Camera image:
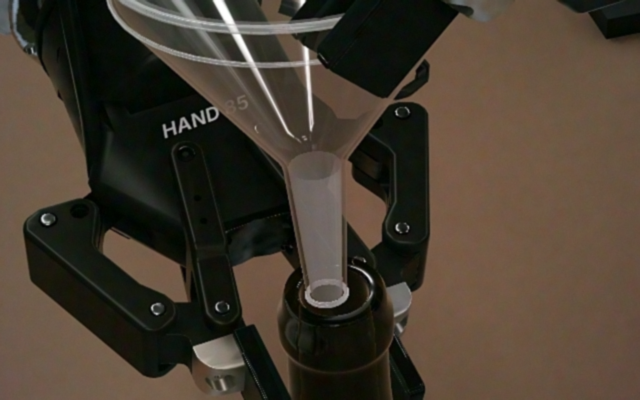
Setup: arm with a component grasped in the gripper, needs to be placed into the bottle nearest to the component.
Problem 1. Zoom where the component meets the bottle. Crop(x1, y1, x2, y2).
crop(210, 150, 460, 400)
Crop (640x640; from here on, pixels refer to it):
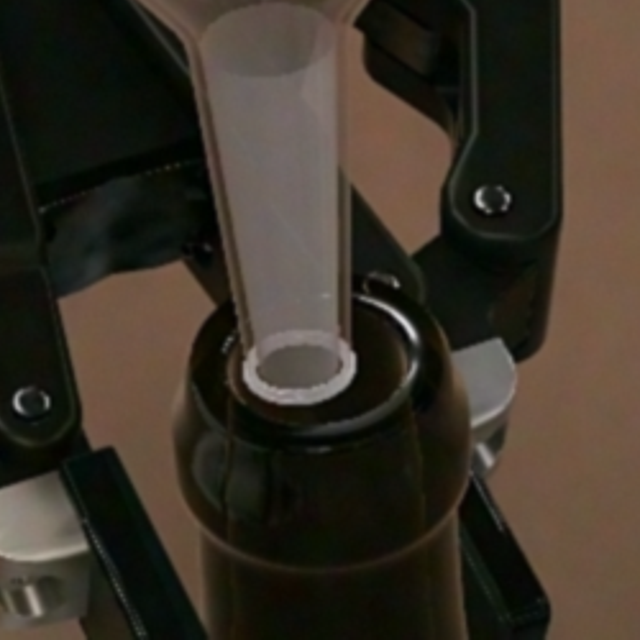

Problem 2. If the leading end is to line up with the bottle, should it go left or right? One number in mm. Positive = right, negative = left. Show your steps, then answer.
Leading end at (300, 373), bottle at (316, 357)
Gap along the axis ≈ 4.0 mm
Pushed straight in, it lands at (301, 399)
Its miss has a component of 17.4 px left
Scale that way ≈ 9.23 px/mm
Offset = 17.4 / 9.23 = 1.9 mm
So: 1.9

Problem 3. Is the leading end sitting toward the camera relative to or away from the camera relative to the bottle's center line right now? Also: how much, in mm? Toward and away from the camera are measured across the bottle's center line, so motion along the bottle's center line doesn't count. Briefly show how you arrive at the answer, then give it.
Leading end at (300, 373), bottle at (316, 357)
Gap along the axis ≈ 4.0 mm
Pushed straight in, it lands at (301, 399)
Its miss has a component of 41.8 px toward the camera
Scale that way ≈ 6.41 px/mm
Offset = 41.8 / 6.41 = 6.5 mm
So: Toward, 6.5 mm

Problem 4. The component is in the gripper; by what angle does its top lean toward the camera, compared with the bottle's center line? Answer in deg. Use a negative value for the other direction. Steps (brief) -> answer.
Leading end at (300, 373)
30 mm back along its center line: (277, 141)
If it were straight, that would be at (289, 163)
The difference has a component of 24.3 px away from the camera
At about 6.37 px/mm, that's 24.3 / 6.37 = 3.8 mm
Its top leans asin(3.8 / 30) = 7° that way, so its leading end points toward the camera
So: -7

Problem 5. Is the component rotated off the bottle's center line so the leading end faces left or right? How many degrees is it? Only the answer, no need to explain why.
Right, 2°

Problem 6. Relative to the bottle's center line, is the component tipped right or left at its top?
Left
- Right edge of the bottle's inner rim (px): (409, 352)
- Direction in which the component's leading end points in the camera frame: [0.08, 0.83, 0.55]
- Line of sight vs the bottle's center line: 46°
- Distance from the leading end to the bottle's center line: 6.8 mm
